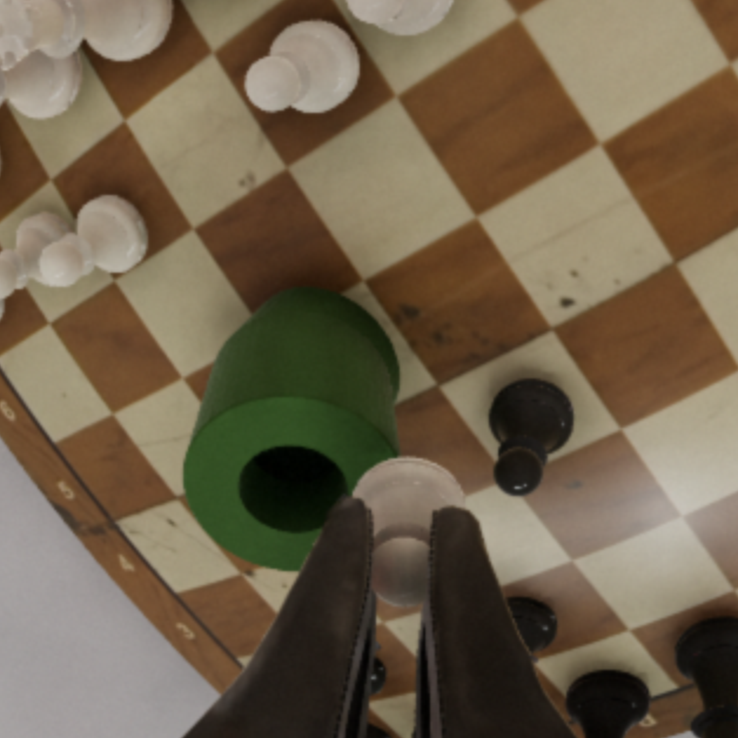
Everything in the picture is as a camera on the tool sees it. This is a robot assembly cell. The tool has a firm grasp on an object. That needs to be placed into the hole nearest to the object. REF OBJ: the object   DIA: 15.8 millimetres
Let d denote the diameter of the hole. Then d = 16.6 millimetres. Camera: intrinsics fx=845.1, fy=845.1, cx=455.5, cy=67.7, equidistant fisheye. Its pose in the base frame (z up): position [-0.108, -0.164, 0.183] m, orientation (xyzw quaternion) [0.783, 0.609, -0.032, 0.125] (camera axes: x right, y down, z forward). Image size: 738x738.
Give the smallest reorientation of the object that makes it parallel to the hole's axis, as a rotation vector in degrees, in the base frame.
[-2, 13, -4]

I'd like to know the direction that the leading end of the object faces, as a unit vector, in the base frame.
[0.20, -0.29, -0.94]

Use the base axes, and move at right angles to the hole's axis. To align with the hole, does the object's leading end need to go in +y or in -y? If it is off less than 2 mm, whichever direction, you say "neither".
-y

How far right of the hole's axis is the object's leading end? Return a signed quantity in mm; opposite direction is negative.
16.4

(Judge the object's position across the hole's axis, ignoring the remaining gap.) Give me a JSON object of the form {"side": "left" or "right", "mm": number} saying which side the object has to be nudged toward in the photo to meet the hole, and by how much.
{"side": "left", "mm": 16.4}

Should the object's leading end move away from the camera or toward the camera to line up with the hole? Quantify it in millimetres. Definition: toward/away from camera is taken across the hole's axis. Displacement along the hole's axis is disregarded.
away, 5.0 mm

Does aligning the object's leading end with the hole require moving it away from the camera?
yes

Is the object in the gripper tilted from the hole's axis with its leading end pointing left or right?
right

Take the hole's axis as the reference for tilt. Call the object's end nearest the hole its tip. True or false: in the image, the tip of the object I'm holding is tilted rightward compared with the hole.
True

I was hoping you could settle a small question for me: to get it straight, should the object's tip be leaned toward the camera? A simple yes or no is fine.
Yes

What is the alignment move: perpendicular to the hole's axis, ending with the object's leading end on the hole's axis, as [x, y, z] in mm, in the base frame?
[0.2, -16.2, 5.7]
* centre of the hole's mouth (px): [293, 490]
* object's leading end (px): [408, 508]
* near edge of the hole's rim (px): [290, 445]
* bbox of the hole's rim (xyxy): [238, 445, 347, 532]
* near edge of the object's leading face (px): [408, 455]
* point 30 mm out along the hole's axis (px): [284, 623]
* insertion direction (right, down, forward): [-0.13, -0.10, 0.99]
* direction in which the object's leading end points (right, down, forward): [-0.03, 0.11, 0.99]
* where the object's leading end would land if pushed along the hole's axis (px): [401, 462]
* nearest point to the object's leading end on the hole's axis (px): [289, 537]
